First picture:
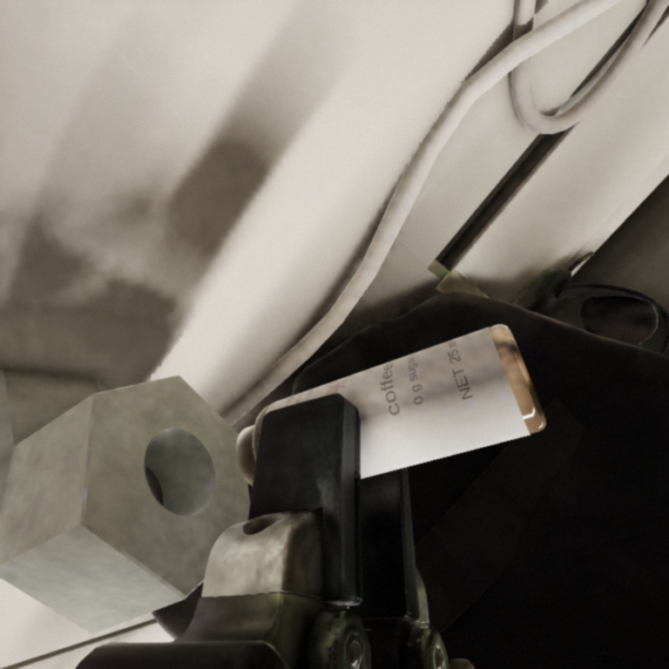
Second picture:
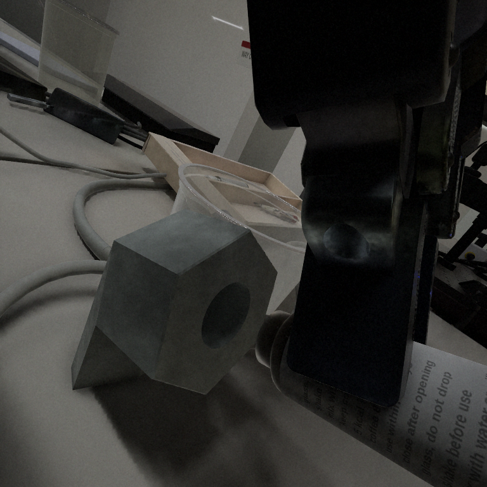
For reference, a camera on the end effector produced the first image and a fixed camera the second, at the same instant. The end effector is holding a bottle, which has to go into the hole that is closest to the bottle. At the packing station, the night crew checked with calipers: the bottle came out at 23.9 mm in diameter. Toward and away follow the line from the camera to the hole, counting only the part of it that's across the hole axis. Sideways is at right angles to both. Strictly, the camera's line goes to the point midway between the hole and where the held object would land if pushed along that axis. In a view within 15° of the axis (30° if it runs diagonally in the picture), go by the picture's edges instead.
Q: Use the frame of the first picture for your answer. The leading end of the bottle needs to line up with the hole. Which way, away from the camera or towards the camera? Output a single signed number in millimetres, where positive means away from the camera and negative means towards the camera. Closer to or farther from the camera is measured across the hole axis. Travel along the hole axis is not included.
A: -3
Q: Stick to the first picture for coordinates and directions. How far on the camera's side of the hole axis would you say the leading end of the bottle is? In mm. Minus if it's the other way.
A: -3
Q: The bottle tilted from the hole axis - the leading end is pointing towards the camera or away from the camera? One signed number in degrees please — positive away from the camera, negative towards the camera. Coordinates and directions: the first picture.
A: -1.1
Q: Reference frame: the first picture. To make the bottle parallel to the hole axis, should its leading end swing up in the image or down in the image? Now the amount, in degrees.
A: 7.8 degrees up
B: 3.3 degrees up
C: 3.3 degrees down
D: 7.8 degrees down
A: D
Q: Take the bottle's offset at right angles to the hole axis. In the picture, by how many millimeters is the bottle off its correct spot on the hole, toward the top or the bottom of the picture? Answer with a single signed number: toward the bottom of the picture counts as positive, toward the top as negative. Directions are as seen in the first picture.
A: +6 mm
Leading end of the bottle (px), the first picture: (255, 457)
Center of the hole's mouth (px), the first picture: (182, 470)
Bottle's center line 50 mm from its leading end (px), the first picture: (436, 401)
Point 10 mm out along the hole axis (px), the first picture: (208, 456)
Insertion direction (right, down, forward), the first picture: [-0.82, 0.47, 0.33]
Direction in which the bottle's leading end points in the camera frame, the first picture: [-0.88, 0.34, 0.33]
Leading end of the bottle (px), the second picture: (273, 336)
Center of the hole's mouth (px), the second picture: (227, 315)
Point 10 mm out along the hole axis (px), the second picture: (249, 328)
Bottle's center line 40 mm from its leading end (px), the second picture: (433, 411)
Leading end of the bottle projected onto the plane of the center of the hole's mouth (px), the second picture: (220, 307)
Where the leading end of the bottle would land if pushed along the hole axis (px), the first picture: (197, 485)
